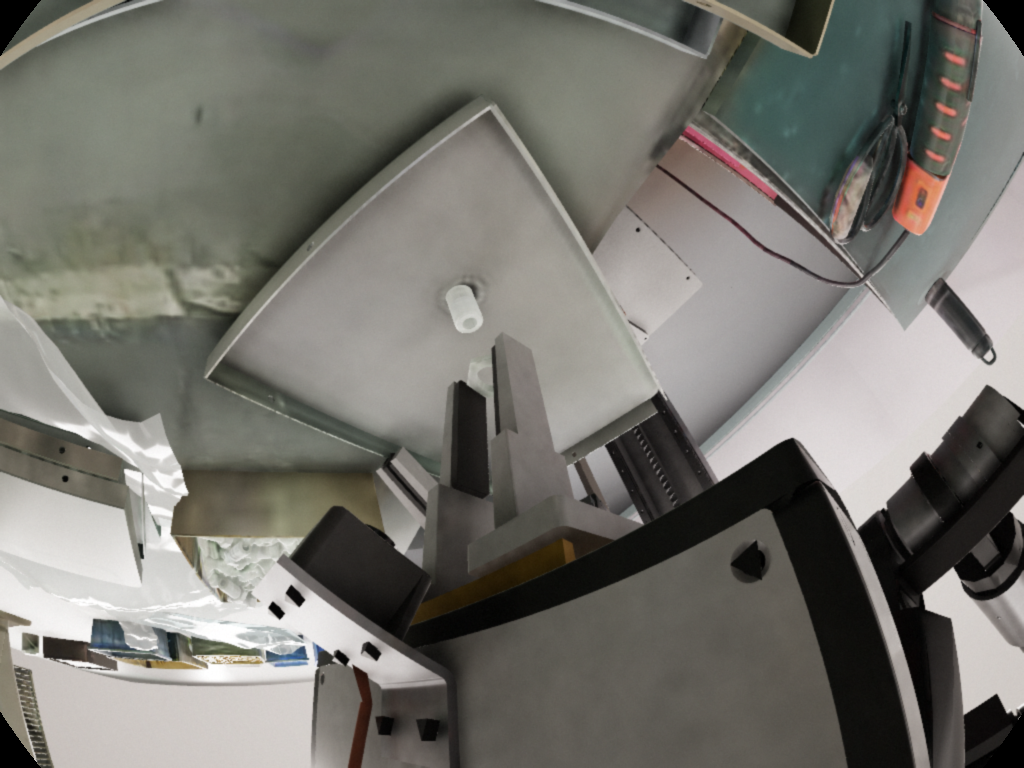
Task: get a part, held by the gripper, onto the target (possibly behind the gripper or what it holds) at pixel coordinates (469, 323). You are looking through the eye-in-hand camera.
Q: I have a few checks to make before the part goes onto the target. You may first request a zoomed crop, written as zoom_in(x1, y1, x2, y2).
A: zoom_in(410, 270, 550, 410)
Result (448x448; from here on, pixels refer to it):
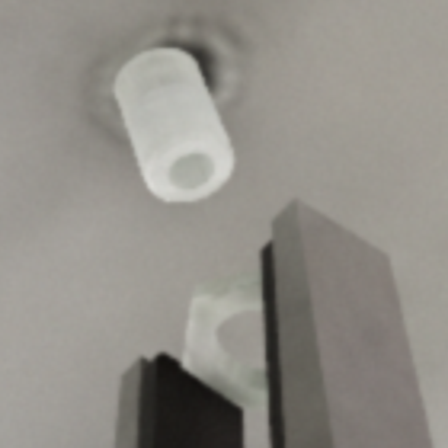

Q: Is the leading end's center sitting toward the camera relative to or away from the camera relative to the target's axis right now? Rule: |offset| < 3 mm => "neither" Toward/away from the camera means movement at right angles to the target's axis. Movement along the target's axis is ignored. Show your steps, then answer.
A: Leading end at (264, 331), target at (191, 171)
Gap along the axis ≈ 19.7 mm
Pushed straight on, it lands at (218, 213)
Its miss has a component of 48.4 px away from the camera
Scale that way ≈ 5.75 px/mm
Offset = 48.4 / 5.75 = 8.4 mm
Answer: away

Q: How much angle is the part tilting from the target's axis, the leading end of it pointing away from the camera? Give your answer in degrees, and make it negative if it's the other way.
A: 18

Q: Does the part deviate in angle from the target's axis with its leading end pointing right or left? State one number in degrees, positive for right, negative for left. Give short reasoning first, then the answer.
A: Leading end at (264, 331)
10 mm back along its center line: (255, 387)
If it were straight, that would be at (290, 398)
The difference has a component of 29.2 px left
At about 9.2 px/mm, that's 29.2 / 9.2 = 3.2 mm
Its rear end leans asin(3.2 / 10) = 19° that way, so its leading end points right
Answer: 19

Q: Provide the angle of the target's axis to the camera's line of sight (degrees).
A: 45
